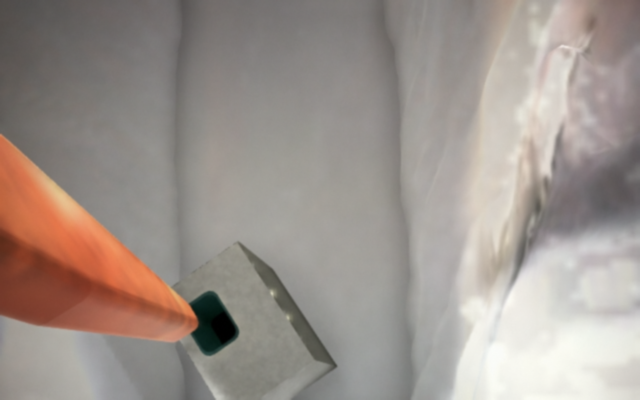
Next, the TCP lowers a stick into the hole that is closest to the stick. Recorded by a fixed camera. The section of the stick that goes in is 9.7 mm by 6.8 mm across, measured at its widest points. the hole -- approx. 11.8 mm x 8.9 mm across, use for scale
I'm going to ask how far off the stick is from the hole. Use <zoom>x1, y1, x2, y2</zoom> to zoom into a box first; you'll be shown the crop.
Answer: <zoom>100, 190, 310, 400</zoom>
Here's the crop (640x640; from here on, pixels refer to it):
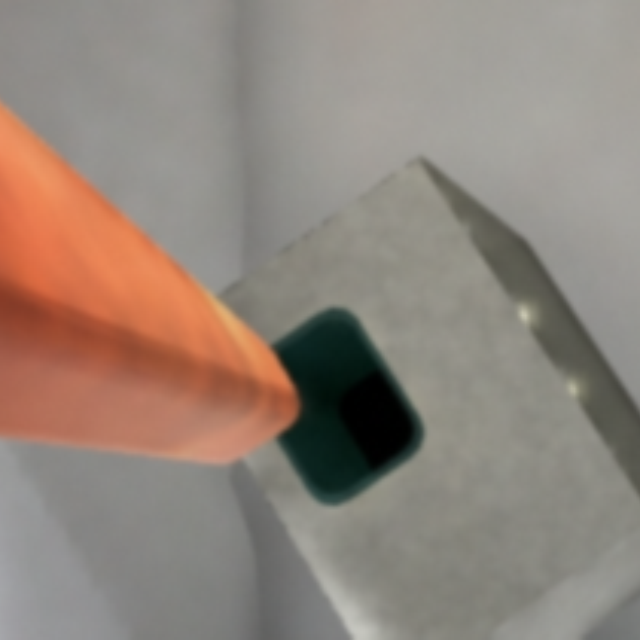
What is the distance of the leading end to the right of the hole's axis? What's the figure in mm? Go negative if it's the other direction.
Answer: 2.5
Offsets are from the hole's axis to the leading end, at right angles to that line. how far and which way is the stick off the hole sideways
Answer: 2.5 mm right
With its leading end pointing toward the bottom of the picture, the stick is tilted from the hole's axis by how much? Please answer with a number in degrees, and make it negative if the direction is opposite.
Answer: 1
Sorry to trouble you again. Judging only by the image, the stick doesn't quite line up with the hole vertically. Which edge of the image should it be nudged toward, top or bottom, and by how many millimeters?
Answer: Top, 2.5 mm
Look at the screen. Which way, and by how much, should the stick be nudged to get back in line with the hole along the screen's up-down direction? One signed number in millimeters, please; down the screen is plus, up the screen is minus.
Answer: -2.5 mm
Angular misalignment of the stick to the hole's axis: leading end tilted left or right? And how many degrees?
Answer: left, 6°
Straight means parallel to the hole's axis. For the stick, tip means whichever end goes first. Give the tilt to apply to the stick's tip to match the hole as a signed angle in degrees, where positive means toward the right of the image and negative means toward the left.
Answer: +6°
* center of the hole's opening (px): x=333, y=405
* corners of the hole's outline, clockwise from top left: x=245, y=375, x=341, y=308, x=423, y=437, x=325, y=505
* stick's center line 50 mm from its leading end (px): x=35, y=284
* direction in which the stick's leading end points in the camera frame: [0.01, 0.25, 0.97]
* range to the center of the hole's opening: 19.2 cm
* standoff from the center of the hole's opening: 31.9 mm
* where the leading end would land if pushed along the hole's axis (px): x=365, y=438
